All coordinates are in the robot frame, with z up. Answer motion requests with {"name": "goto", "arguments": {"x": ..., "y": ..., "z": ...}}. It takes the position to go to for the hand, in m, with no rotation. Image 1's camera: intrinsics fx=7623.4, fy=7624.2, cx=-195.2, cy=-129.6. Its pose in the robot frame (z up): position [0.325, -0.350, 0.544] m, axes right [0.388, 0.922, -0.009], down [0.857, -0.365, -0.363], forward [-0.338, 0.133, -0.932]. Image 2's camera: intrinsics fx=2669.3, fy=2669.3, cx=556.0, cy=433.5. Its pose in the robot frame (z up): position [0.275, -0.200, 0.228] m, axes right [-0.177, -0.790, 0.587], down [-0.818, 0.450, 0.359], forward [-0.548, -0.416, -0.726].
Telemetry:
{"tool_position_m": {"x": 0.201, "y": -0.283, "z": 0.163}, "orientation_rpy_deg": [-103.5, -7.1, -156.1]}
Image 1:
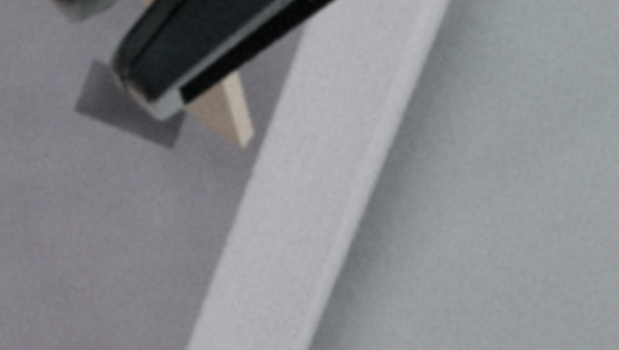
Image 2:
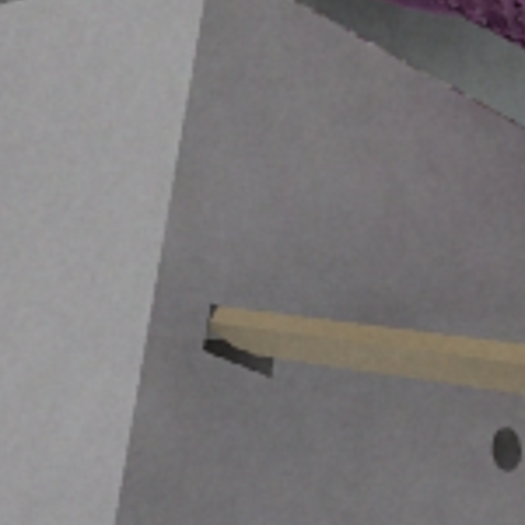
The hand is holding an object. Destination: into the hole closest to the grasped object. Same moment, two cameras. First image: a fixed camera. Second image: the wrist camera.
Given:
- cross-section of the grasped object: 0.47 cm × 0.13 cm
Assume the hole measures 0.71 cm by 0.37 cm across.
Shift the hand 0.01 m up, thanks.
{"name": "goto", "arguments": {"x": 0.201, "y": -0.283, "z": 0.173}}

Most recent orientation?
[-103.5, -7.1, -156.1]
